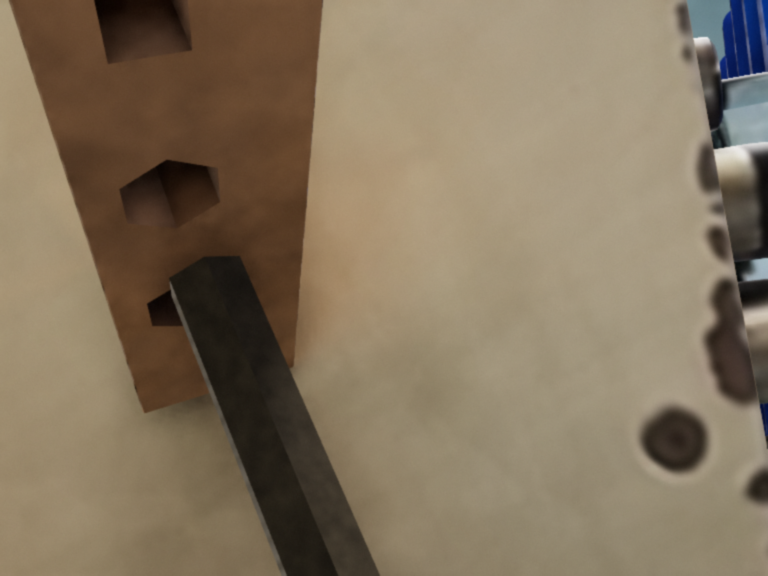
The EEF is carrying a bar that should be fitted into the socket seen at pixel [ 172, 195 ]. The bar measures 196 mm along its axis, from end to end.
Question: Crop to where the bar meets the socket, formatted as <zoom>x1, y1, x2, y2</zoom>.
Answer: <zoom>10, 80, 460, 530</zoom>
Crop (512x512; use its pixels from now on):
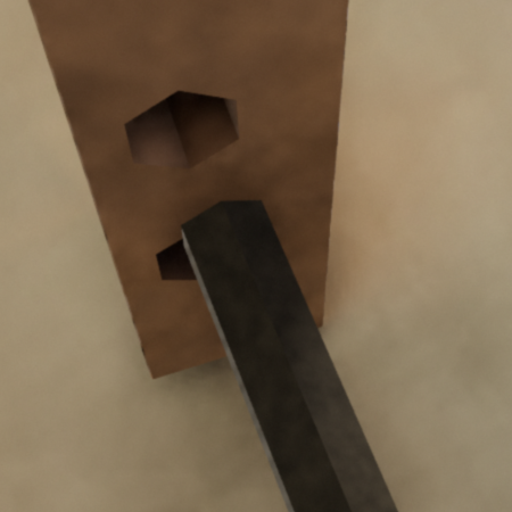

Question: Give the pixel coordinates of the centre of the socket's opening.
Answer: [184, 131]

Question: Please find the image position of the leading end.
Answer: [222, 223]

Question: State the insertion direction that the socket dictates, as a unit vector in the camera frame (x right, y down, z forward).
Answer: [-0.39, -0.80, 0.45]

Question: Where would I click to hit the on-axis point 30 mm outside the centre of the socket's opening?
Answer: [275, 391]

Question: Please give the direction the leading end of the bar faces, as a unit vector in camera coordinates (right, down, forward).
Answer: [-0.43, -0.84, 0.34]

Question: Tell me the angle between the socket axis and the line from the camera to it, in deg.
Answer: 50.9

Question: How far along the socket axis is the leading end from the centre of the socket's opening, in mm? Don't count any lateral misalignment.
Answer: 5.9 mm

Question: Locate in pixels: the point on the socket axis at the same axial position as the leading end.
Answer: [200, 176]

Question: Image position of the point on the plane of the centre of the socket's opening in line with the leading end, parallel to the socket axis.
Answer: [207, 181]

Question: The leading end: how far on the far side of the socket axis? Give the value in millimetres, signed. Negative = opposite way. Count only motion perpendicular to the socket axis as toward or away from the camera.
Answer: 9.4

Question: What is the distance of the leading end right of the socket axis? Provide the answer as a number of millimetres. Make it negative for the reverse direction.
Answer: 0.5

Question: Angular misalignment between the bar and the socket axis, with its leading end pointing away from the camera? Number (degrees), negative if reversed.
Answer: -6.7

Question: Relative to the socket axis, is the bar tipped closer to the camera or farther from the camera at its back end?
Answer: Farther

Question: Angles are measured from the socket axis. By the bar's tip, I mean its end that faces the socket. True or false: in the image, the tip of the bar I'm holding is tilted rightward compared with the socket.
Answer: False

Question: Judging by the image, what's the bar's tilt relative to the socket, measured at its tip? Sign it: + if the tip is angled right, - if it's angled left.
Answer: -2.7°
